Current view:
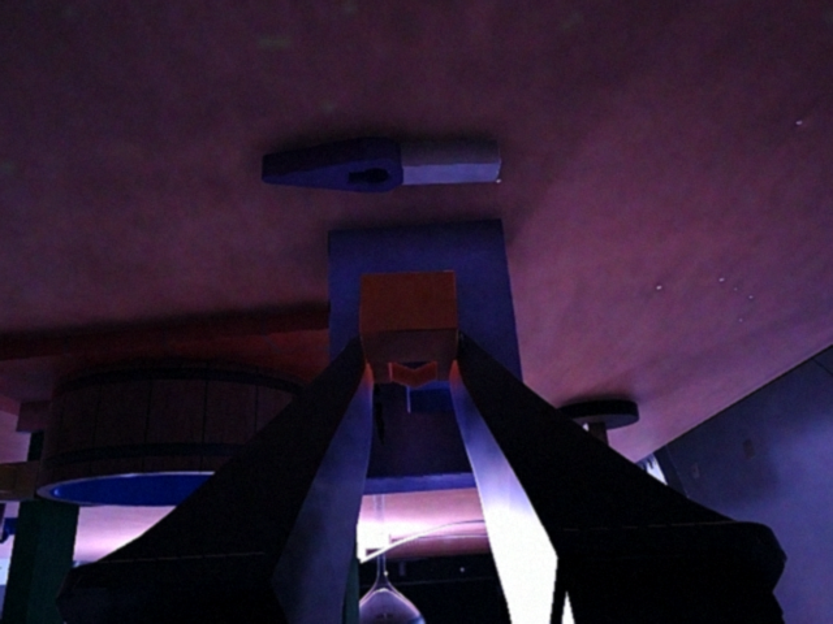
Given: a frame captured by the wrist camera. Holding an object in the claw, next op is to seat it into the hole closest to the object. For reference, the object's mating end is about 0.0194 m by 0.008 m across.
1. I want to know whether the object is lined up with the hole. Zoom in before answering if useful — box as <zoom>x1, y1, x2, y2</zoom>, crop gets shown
<zoom>340, 290, 570, 520</zoom>
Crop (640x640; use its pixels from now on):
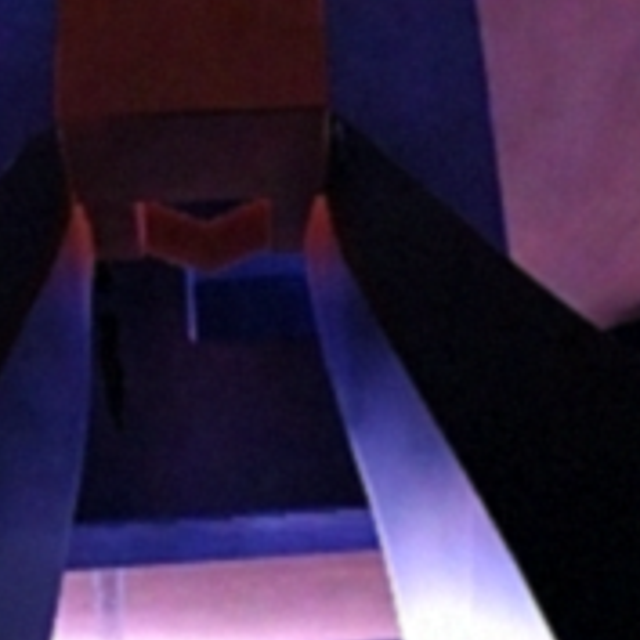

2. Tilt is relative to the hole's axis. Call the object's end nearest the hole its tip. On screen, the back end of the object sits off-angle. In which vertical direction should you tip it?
Down

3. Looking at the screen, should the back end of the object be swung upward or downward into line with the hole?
downward

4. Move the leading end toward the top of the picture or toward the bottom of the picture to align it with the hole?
up

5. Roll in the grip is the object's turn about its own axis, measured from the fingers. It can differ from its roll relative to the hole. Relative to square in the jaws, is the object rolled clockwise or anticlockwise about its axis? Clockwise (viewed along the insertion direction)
clockwise

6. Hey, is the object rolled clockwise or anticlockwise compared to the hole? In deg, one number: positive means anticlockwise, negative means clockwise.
-2

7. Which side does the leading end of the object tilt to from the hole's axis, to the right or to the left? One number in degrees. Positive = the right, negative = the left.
0

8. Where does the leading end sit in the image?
(209, 257)

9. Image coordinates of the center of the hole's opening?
(303, 277)

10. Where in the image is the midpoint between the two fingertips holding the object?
(202, 168)

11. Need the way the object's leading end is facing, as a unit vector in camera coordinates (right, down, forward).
[0.03, 0.51, 0.86]

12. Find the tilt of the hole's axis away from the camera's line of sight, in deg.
15

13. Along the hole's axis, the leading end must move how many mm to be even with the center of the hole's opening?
10 mm

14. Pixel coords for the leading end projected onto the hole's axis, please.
(305, 248)

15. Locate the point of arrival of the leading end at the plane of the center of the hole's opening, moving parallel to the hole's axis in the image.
(212, 286)

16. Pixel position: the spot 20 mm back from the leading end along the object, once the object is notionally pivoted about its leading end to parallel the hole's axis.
(201, 190)
